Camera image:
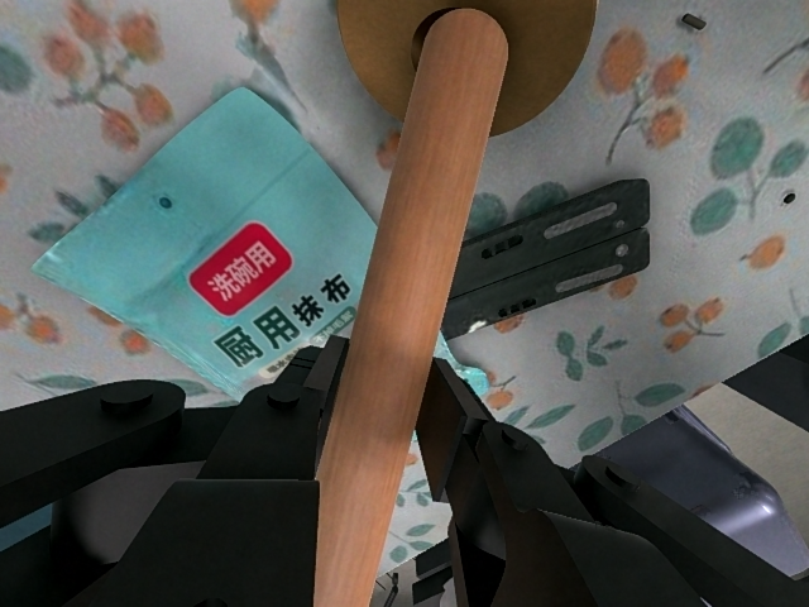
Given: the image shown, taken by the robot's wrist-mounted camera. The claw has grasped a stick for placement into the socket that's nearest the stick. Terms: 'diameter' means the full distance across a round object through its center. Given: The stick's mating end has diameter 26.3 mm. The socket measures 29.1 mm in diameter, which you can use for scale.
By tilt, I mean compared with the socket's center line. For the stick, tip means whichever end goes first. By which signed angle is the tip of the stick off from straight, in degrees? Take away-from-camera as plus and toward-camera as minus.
-5°
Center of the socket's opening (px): (453, 59)
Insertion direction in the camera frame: [0.23, -0.97, 0.05]
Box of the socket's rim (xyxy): [410, 7, 498, 97]
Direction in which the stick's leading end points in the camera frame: [0.24, -0.97, -0.04]
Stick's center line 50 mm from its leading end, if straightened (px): (430, 203)
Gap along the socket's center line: 0.2 cm
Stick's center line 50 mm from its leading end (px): (426, 208)
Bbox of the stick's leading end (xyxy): [427, 3, 508, 82]
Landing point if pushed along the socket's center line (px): (468, 41)
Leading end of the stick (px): (466, 48)

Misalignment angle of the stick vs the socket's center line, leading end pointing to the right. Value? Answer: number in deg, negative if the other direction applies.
+1

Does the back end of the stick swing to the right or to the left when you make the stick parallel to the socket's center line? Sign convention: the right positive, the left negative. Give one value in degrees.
+1

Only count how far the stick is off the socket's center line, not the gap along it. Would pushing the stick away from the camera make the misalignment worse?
No

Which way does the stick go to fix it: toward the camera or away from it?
Away from the camera, 6 mm.
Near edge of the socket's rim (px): (464, 8)
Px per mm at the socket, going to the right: 3.0
